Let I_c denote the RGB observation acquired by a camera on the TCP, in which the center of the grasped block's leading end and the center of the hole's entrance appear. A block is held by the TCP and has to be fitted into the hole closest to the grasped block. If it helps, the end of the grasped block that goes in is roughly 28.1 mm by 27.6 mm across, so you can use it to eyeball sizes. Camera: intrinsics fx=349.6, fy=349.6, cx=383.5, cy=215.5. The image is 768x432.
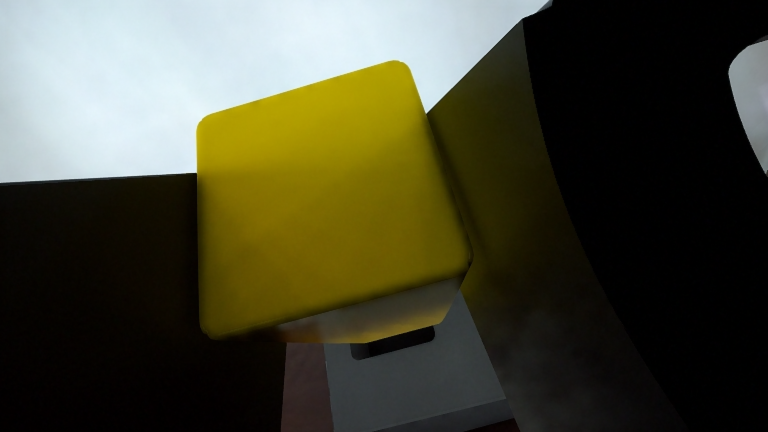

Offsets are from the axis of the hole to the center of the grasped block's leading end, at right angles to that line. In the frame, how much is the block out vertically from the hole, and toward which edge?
1.0 mm, toward the bottom edge
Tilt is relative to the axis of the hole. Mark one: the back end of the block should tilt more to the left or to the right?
left
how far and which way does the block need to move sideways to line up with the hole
7.3 mm left
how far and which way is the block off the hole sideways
7.3 mm right
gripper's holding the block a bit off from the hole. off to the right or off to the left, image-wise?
to the right
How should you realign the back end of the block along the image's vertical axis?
Tilt it up
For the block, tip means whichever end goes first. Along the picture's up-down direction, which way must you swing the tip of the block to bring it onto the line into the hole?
Downward
